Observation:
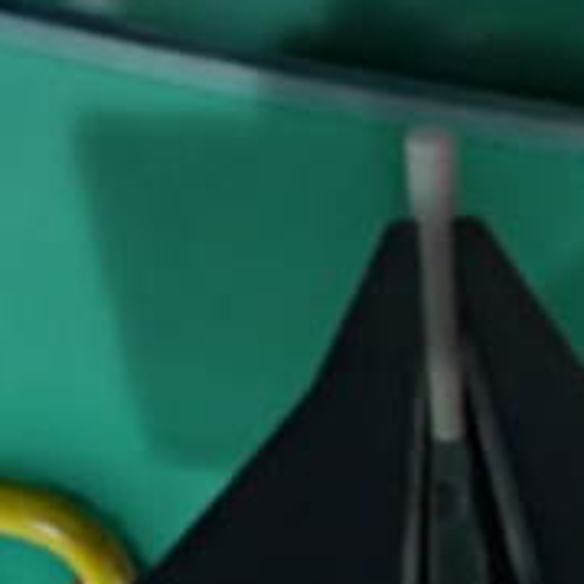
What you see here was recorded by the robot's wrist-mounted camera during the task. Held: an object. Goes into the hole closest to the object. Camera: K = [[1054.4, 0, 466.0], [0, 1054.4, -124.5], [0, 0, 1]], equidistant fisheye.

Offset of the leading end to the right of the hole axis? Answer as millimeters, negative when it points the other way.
2

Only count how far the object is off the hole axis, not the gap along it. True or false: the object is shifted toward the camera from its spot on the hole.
False

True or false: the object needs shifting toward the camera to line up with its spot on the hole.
True

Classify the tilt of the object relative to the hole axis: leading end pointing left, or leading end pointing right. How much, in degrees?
1 deg right

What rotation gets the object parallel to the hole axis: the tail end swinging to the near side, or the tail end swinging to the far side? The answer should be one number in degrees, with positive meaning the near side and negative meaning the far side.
4

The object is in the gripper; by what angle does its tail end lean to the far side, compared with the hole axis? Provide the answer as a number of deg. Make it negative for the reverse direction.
4

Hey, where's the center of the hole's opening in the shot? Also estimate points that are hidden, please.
[430, 501]

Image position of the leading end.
[446, 427]

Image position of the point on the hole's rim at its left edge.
[397, 502]

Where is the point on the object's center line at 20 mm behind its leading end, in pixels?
[438, 284]

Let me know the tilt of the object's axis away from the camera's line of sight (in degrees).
49

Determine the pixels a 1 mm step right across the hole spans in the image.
8.6

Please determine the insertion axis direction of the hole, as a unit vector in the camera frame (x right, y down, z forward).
[0.01, 0.97, 0.26]

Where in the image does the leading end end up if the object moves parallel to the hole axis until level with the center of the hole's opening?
[448, 485]

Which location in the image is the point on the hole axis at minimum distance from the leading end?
[428, 443]
